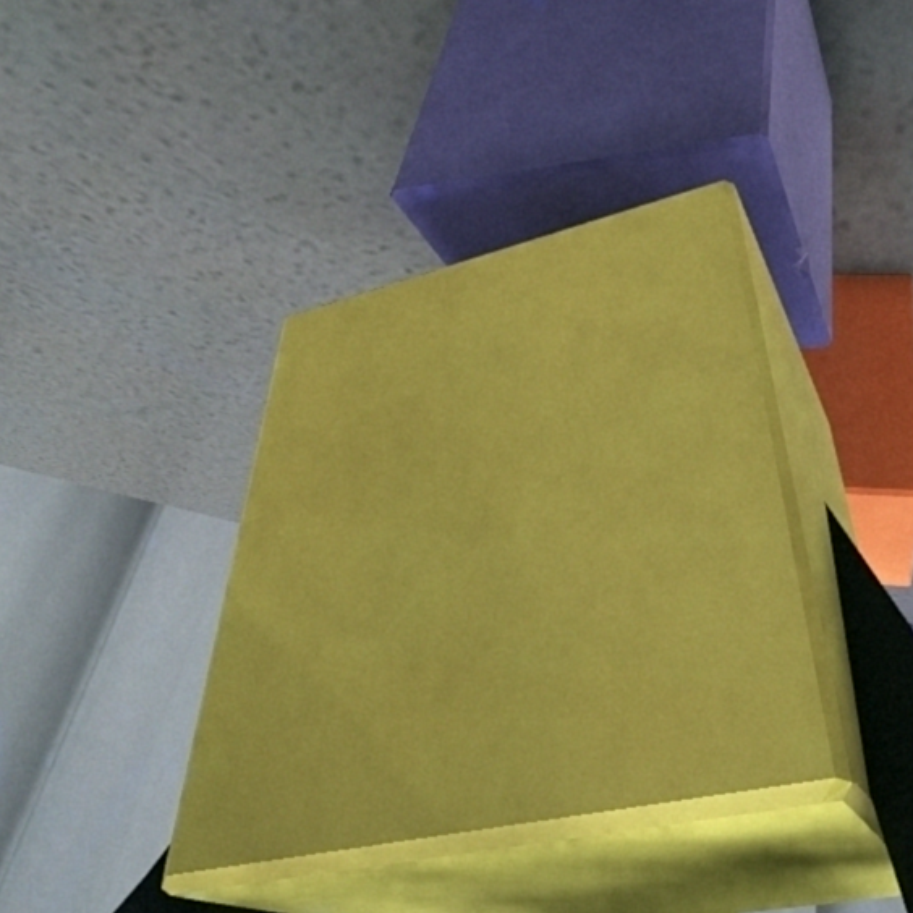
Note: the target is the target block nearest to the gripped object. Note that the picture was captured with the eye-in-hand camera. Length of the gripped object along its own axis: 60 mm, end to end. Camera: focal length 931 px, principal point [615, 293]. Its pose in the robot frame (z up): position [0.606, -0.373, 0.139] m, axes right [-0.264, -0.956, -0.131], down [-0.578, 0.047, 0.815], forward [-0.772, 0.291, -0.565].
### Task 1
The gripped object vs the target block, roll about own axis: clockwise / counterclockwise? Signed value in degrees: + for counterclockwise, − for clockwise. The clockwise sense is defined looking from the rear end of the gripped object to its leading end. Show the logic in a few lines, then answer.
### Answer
Across its leading end, its midline runs from [399, 421] to [787, 317]
Matched to the target block, that would run from [397, 419] to [788, 319]
So it's rolled about 1° counterclockwise
So: 1

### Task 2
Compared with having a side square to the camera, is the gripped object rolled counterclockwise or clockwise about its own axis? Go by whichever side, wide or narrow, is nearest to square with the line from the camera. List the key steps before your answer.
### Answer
Across its leading end, its midline runs from [399, 421] to [787, 317]
Square to the camera, that would run from [372, 381] to [790, 362]
So it's rolled about 21° counterclockwise
So: counterclockwise

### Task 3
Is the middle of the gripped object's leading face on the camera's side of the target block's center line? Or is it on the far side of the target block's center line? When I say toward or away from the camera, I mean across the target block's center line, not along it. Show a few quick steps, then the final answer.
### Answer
Leading end at [583, 372], target block at [622, 277]
Gap along the axis ≈ 20.3 mm
Pushed straight on, it lands at [604, 253]
Its miss has a component of 20.8 px towards the camera
Scale that way ≈ 3.94 px/mm
Offset = 20.8 / 3.94 = 5.3 mm
So: camera's side

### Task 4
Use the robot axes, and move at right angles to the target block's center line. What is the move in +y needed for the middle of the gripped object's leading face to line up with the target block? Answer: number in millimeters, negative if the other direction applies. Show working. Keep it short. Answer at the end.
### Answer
Move right ≈ 3.3 mm, along [-0.36, -0.93, 0.00]
Move away from the camera ≈ 5.3 mm, along [-0.93, 0.36, 0.00]
y: 3.3 × -0.93 + 5.3 × 0.36 = -1.2 mm
So: -1.2

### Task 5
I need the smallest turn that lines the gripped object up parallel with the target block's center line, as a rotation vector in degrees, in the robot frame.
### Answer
[-12, -2, 0]

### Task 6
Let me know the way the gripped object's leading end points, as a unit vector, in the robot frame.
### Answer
[-0.04, 0.20, -0.98]

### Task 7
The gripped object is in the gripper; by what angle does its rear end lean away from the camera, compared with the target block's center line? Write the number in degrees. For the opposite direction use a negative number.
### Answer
-6

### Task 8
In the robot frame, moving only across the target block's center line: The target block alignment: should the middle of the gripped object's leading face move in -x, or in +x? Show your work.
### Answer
Move right ≈ 3.3 mm, along [-0.36, -0.93, 0.00]
Move away from the camera ≈ 5.3 mm, along [-0.93, 0.36, 0.00]
x: 3.3 × -0.36 + 5.3 × -0.93 = -6.1 mm
So: -x

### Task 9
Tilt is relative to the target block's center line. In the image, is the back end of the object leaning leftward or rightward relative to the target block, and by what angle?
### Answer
Rightward, 10°
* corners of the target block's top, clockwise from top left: [383, 194], [767, 135], [833, 350], [525, 371]
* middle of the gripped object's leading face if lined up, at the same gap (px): [604, 394]
